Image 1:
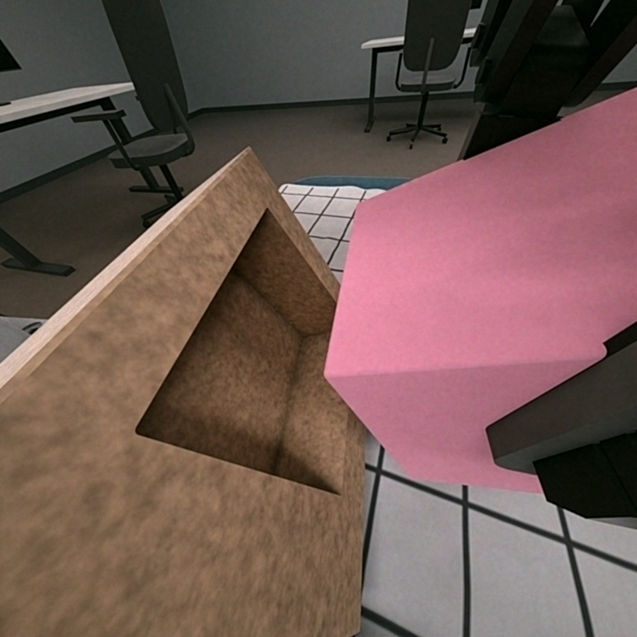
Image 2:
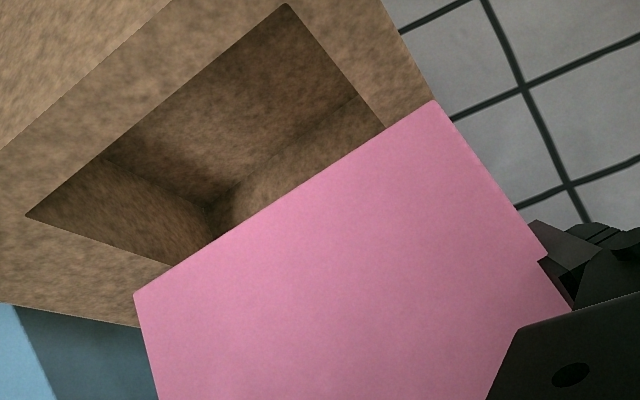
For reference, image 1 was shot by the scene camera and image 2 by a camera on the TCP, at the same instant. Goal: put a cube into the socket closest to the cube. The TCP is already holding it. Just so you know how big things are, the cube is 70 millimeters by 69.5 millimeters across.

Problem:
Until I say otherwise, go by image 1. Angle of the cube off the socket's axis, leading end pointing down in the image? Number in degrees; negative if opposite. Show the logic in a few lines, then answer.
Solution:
Leading end at [381, 338]
50 mm back along its center line: [574, 310]
If it were straight, that would be at [576, 302]
The difference has a component of 8.3 px down in the image
At about 4.01 px/mm, that's 8.3 / 4.01 = 2.1 mm
Its back end leans asin(2.1 / 50) = 2° that way, so its leading end points up in the image
Final answer: -2
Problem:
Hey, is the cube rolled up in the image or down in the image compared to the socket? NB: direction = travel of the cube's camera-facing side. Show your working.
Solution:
Across its leading end, its midline runs from [380, 445] to [382, 276]
Matched to the socket, that would run from [382, 447] to [381, 273]
So it's rolled about 4° up in the image
Final answer: Up
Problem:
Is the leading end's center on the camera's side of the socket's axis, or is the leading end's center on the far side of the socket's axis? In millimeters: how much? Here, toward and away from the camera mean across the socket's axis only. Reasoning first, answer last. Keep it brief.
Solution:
Image 1: leading end at [381, 338], socket at [304, 351]
Image 2: leading end at [338, 247], socket at [248, 183]
Let g be the gap along the axis, d the offset away from image 1's camera, and s the offset downward in image 1
s ≈ 0.3 mm
In image 1 it looks 27.6 mm out along the axis: 0.83 g + 0.56 d = 27.6
In image 2 it looks 14.8 mm across the axis (right is positive): 0.87 d - 0.5 s = 14.8
Solving: g = 21.7 mm, d = 17.2 mm
Final answer: Far side, 17.2 mm
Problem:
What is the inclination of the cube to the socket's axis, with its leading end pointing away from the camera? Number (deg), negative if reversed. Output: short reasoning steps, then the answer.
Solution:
Leading end at [381, 338]
50 mm back along its center line: [574, 310]
If it were straight, that would be at [576, 302]
The difference has a component of 4.1 px away from the camera
At about 1.74 px/mm, that's 4.1 / 1.74 = 2.4 mm
Its back end leans asin(2.4 / 50) = 3° that way, so its leading end points towards the camera
Final answer: -3
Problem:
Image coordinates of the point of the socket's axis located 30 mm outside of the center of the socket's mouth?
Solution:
[394, 334]
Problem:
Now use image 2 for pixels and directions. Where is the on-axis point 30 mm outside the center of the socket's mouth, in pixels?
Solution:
[288, 284]
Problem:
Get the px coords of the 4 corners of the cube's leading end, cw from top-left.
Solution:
[130, 293], [433, 96], [480, 215], [285, 330]
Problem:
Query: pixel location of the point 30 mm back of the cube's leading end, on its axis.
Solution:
[395, 360]
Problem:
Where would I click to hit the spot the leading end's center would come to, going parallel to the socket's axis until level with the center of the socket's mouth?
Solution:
[307, 182]
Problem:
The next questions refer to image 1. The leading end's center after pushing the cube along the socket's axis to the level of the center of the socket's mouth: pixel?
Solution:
[328, 347]
